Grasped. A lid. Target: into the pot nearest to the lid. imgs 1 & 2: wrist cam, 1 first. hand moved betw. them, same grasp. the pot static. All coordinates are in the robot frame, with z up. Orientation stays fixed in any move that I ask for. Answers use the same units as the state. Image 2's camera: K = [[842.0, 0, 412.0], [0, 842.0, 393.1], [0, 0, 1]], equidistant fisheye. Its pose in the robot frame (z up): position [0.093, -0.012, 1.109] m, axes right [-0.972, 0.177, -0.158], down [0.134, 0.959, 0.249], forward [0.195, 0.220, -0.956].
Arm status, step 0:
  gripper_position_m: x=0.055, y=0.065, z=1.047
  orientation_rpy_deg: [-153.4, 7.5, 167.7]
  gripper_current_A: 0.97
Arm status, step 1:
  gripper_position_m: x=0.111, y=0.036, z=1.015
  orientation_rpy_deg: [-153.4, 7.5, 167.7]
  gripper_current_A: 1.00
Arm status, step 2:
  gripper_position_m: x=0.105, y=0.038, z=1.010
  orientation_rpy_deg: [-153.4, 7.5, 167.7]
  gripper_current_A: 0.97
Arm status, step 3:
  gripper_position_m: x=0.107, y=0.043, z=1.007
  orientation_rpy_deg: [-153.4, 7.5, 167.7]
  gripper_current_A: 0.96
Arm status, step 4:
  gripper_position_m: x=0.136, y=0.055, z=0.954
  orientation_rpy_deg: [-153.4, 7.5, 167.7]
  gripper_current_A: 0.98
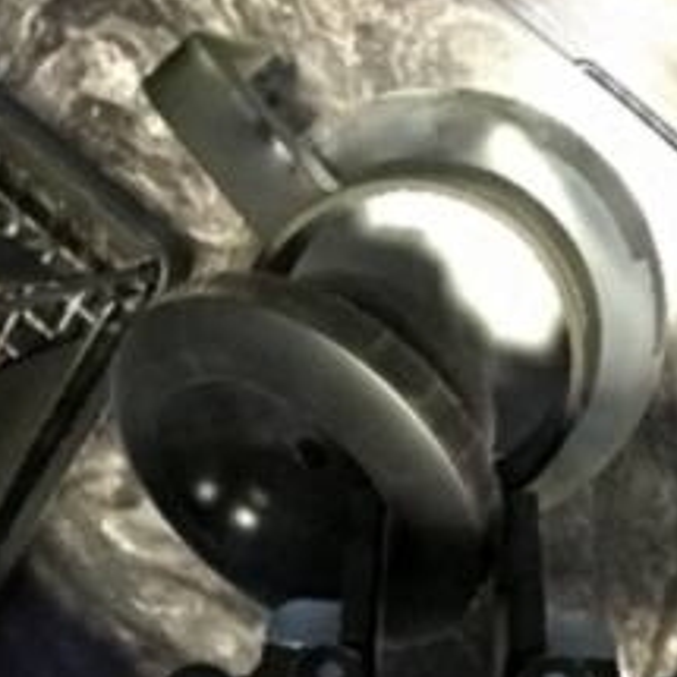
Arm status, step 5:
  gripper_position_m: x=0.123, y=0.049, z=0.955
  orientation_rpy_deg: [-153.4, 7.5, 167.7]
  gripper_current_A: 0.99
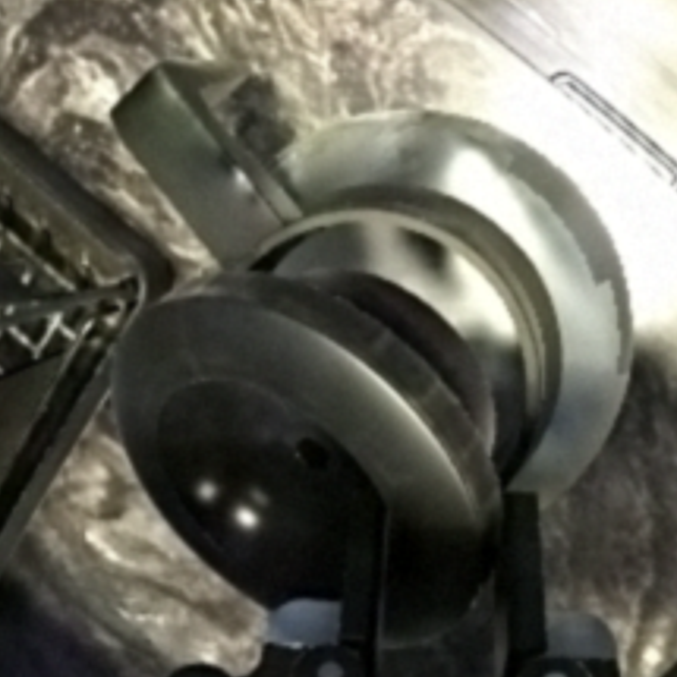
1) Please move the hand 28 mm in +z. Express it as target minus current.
x=0.000, y=0.000, z=0.028
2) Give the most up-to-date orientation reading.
[-153.4, 7.5, 167.7]
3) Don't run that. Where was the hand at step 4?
x=0.136, y=0.055, z=0.954
